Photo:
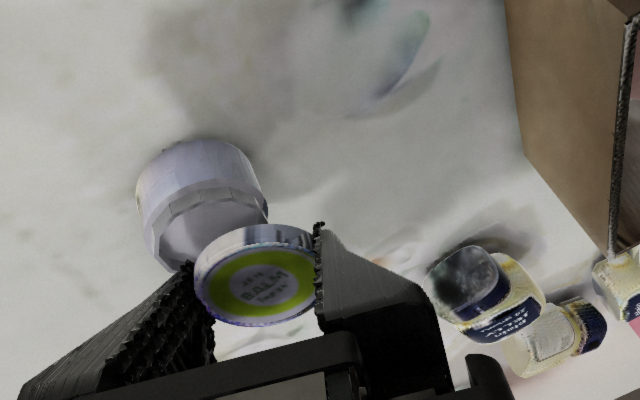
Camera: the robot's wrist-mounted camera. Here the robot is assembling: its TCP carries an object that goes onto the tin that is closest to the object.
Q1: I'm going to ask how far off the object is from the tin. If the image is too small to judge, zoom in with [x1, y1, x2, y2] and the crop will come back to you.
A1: [90, 70, 420, 400]
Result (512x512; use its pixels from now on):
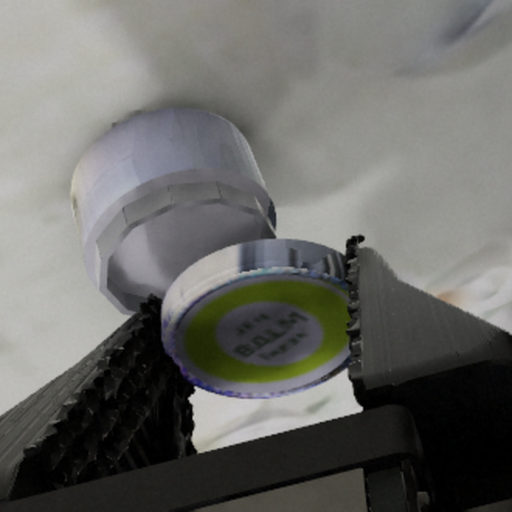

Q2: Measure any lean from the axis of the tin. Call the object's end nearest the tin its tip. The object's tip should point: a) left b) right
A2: a

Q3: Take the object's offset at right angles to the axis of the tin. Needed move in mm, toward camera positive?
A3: 6.4 mm

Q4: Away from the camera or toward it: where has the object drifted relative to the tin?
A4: Away from it

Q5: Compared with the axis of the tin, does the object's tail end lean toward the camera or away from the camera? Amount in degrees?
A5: Toward, 2.9 degrees
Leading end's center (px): [267, 310]
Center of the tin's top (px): [189, 263]
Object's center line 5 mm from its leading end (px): [269, 331]
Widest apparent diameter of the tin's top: 181 px
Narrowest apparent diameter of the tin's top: 114 px
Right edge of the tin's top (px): [276, 234]
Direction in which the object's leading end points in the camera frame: [-0.13, -0.71, 0.69]
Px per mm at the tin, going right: 5.2

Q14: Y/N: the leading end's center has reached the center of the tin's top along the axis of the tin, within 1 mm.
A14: No
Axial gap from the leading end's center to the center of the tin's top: 12.2 mm
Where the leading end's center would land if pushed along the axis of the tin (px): [250, 264]
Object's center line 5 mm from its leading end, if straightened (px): [274, 330]
